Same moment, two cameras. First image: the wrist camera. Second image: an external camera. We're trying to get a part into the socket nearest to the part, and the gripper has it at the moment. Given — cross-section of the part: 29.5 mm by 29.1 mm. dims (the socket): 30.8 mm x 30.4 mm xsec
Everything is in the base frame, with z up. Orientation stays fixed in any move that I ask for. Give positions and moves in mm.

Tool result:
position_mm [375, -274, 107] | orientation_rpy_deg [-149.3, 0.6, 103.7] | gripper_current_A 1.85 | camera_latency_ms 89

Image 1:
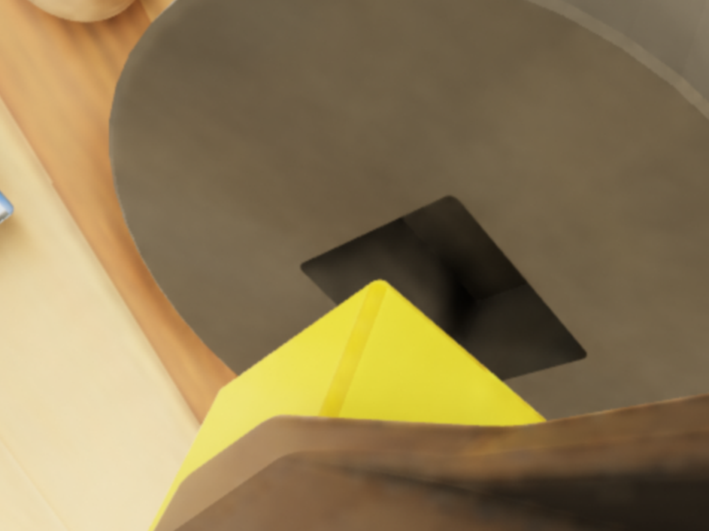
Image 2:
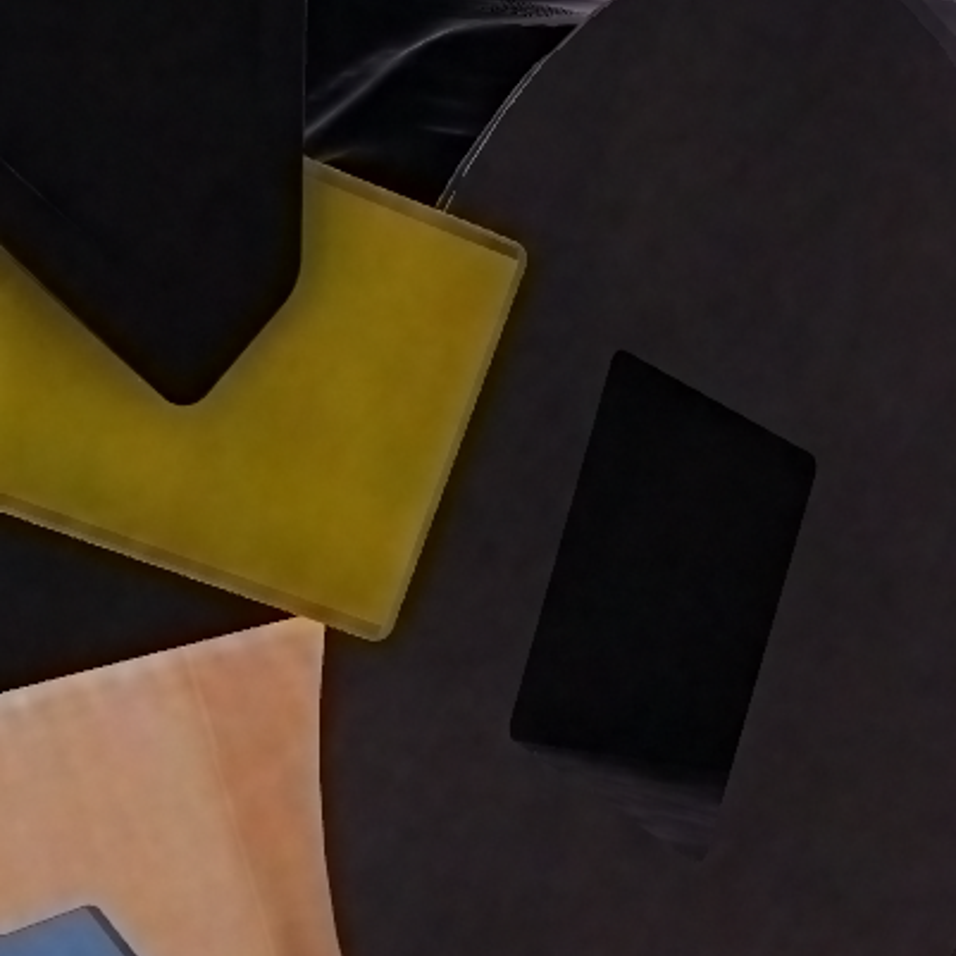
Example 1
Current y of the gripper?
-274
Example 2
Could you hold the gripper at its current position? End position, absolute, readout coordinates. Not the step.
[375, -274, 107]
